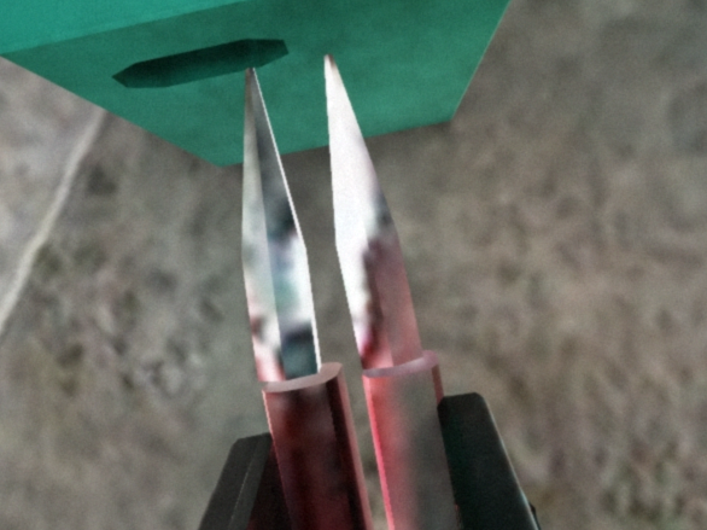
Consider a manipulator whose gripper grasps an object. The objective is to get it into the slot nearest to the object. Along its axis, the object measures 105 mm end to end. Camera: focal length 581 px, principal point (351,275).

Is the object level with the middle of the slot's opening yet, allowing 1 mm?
Yes
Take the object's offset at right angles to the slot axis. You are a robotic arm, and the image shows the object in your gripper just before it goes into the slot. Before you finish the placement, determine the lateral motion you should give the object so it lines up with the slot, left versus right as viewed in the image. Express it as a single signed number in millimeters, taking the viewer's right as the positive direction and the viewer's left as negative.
-11.0 mm
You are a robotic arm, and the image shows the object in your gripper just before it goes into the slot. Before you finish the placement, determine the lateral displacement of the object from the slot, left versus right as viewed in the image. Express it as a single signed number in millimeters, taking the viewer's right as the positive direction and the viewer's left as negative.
+11.0 mm
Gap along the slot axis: 0.7 mm
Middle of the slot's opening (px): (202,65)
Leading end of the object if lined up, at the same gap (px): (203,70)
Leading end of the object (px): (288,61)
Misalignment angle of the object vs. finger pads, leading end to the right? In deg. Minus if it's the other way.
+1
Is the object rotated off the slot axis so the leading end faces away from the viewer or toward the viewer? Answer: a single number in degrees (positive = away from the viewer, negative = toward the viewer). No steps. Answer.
-1
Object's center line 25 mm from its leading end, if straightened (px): (323,248)
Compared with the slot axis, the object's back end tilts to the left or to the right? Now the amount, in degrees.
0°
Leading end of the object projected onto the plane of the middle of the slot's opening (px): (287,55)
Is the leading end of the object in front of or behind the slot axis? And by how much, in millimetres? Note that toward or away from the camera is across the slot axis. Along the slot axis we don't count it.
Behind, 1.2 mm
